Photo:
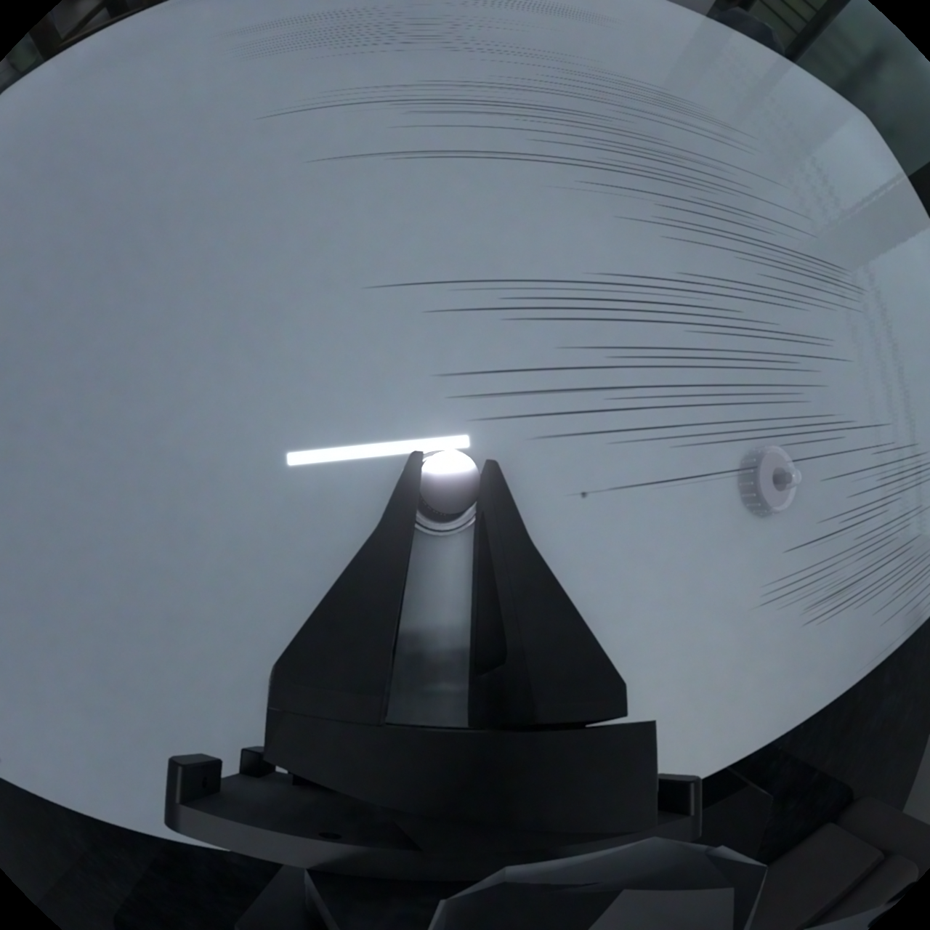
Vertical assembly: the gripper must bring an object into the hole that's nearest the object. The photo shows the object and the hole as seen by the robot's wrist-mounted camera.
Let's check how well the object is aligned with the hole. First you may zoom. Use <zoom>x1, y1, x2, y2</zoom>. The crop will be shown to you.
<zoom>360, 400, 520, 560</zoom>
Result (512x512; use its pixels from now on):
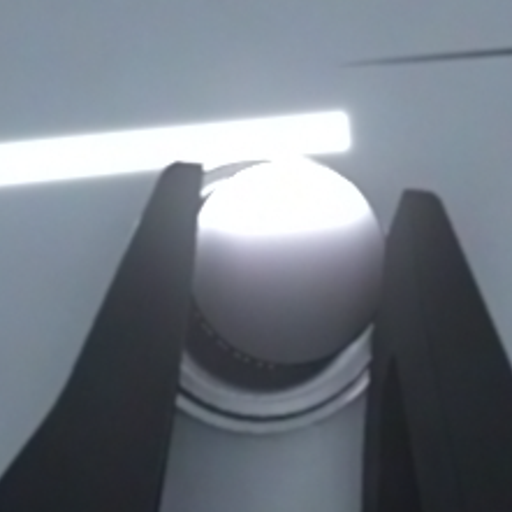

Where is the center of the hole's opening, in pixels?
(264, 287)

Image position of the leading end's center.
(285, 265)

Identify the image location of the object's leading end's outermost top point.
(285, 164)

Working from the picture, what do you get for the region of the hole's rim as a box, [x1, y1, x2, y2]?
[153, 177, 374, 399]

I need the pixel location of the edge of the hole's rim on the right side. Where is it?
(375, 288)

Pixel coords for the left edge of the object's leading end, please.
(183, 264)

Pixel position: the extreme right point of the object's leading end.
(385, 266)

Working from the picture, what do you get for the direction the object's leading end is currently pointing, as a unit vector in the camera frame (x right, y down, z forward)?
[-0.13, 0.12, 0.98]

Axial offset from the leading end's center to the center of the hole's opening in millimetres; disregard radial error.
Can't tell exactly when looking along the axis: roughly 0 to 8 mm. A side view would help.

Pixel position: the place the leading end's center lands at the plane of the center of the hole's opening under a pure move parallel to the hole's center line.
(282, 267)

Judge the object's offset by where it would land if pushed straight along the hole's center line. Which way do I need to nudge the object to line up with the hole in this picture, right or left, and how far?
Left, 1.8 mm

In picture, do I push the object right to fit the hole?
No

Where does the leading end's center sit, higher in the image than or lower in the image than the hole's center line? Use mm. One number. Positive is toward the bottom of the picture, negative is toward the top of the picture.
-2.0

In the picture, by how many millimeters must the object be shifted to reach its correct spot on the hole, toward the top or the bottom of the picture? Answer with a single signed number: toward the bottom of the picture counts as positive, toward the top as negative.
+2.0 mm
